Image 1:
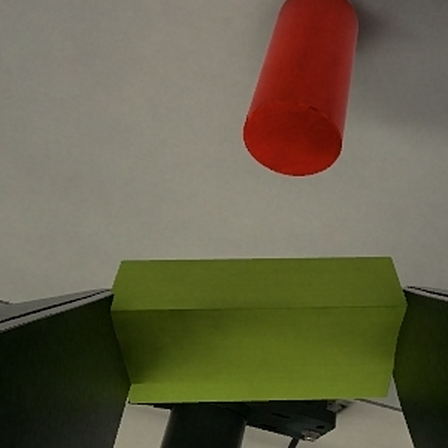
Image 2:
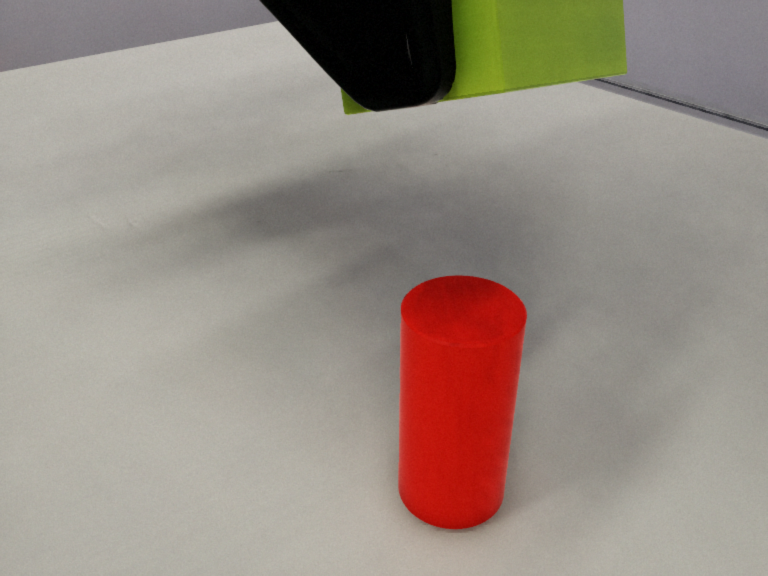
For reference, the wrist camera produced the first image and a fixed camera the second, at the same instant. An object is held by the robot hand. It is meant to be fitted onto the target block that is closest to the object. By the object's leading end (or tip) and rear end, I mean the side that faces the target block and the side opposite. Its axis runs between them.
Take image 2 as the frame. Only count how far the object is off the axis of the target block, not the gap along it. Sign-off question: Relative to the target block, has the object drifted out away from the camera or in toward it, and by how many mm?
In toward the camera, 2 mm

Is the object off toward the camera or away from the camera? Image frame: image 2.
toward the camera

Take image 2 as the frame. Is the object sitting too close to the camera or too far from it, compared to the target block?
Too close

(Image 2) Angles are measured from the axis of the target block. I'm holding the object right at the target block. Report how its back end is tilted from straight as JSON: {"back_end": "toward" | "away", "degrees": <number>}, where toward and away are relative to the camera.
{"back_end": "away", "degrees": 18.1}

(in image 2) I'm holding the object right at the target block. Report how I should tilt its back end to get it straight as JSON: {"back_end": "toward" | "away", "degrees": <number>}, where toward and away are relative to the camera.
{"back_end": "toward", "degrees": 18.1}

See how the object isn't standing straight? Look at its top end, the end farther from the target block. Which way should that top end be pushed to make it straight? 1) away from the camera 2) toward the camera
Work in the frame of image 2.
2

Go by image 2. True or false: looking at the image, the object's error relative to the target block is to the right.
True

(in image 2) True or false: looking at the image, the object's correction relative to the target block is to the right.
False

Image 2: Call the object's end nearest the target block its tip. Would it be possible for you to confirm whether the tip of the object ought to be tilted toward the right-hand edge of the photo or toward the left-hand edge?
It ought to be tilted toward the left-hand edge.

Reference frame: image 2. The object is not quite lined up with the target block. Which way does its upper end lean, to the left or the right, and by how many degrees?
To the left, 10.6°

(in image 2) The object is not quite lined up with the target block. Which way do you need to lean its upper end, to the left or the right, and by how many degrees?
To the right, 10.6°
